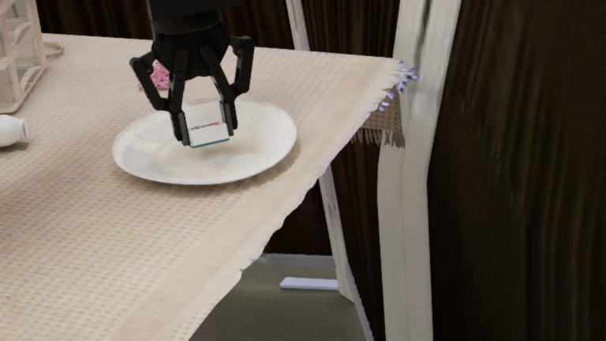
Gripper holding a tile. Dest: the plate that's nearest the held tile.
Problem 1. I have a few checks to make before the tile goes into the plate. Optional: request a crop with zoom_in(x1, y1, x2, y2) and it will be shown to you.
zoom_in(110, 61, 390, 341)
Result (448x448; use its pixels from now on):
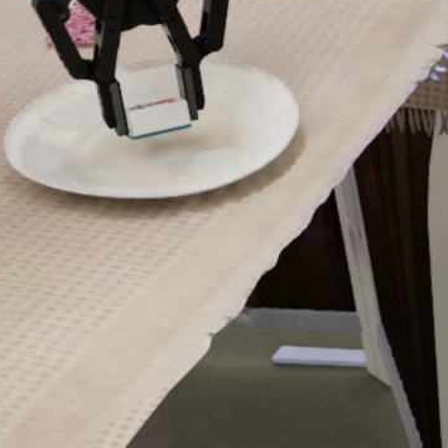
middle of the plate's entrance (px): (156, 138)
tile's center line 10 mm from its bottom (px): (155, 117)
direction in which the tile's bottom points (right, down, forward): [0.19, 0.97, 0.17]
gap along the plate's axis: 5.3 mm
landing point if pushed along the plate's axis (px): (158, 138)
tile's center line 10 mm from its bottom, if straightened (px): (156, 118)
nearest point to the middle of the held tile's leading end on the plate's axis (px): (155, 131)
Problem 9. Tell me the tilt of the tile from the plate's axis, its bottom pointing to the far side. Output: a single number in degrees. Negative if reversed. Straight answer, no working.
-17
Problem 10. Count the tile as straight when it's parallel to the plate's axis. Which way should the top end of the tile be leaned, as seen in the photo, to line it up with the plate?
Right
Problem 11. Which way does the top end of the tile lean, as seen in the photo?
Left
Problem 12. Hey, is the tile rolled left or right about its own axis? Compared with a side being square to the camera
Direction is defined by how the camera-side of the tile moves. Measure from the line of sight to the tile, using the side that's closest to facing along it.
right
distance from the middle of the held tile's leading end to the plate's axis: 1.9 mm
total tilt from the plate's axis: 17°
